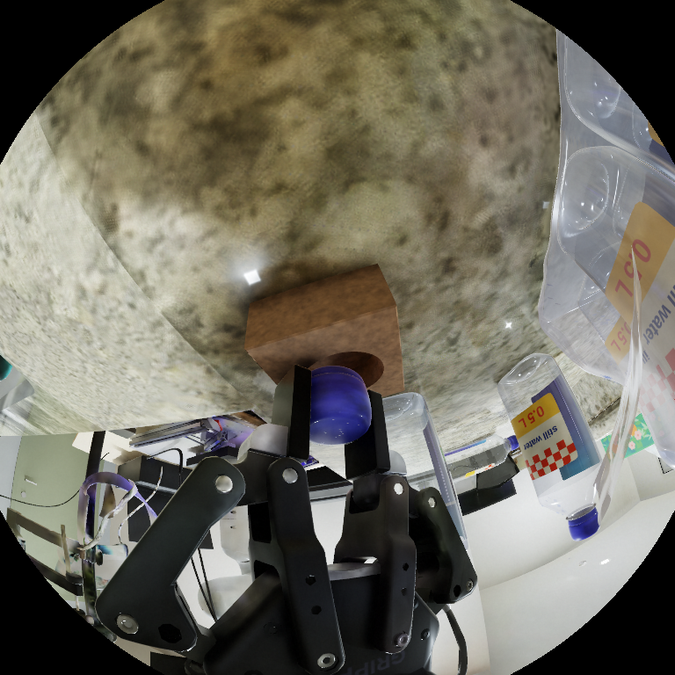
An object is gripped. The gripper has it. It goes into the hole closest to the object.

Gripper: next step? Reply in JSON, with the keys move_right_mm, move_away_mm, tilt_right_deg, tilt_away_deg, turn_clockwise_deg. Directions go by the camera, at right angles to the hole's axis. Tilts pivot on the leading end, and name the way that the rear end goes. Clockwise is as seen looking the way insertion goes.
{"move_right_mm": 6.8, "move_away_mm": 0.4, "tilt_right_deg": 3, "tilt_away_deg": 9, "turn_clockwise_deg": 0}

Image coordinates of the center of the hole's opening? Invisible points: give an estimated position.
(344, 376)

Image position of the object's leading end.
(330, 386)

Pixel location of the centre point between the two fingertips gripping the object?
(328, 390)

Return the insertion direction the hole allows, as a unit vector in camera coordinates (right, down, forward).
[-0.14, -0.75, 0.64]

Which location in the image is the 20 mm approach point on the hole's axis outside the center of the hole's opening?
(352, 416)

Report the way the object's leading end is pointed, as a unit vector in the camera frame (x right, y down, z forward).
[-0.08, -0.65, 0.76]

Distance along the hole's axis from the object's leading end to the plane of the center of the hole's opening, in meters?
0.0043 m

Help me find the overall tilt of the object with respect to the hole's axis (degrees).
10 degrees
